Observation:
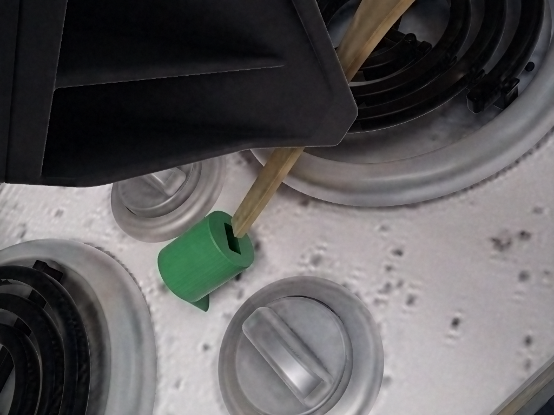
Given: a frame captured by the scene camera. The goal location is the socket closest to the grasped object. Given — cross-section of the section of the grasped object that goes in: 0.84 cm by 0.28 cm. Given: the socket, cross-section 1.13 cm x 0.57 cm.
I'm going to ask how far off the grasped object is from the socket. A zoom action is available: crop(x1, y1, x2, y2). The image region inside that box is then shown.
crop(200, 160, 310, 270)
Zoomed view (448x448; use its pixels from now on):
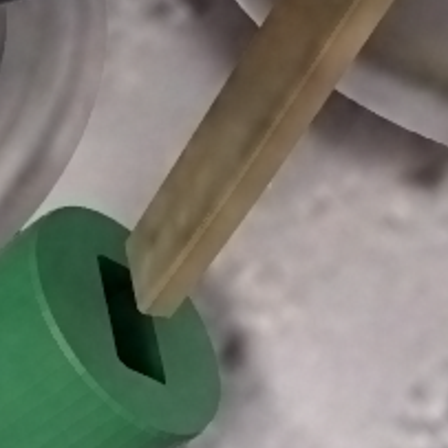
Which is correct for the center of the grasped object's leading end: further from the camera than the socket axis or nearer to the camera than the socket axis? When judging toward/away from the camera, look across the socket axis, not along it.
Nearer
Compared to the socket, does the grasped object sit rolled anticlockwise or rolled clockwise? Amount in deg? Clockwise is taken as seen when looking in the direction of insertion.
1 degree clockwise
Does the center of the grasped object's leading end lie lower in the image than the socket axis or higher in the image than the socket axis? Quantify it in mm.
1.9 mm higher
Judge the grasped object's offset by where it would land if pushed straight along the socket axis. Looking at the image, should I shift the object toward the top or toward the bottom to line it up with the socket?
Shift it toward the bottom of the image.
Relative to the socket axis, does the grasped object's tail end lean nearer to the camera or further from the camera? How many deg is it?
17 degrees nearer
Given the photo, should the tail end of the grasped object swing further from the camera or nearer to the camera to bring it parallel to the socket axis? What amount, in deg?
17 degrees further
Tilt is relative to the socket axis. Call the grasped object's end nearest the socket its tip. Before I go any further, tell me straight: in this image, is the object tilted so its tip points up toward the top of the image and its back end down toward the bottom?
No
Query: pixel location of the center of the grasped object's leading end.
x=146, y=278
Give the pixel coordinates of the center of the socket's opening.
x=131, y=318
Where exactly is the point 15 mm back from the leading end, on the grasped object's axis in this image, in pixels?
x=228, y=155
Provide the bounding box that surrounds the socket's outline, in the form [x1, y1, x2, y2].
[95, 251, 167, 386]
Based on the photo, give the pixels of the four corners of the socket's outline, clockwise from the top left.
x=95, y=251, x=142, y=275, x=167, y=386, x=118, y=363
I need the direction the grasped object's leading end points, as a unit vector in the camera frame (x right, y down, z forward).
[-0.45, 0.64, 0.62]
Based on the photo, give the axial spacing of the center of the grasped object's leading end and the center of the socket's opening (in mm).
4.1
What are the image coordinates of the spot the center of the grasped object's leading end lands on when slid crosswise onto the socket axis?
x=168, y=291
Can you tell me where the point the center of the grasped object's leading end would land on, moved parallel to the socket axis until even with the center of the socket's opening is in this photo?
x=109, y=305
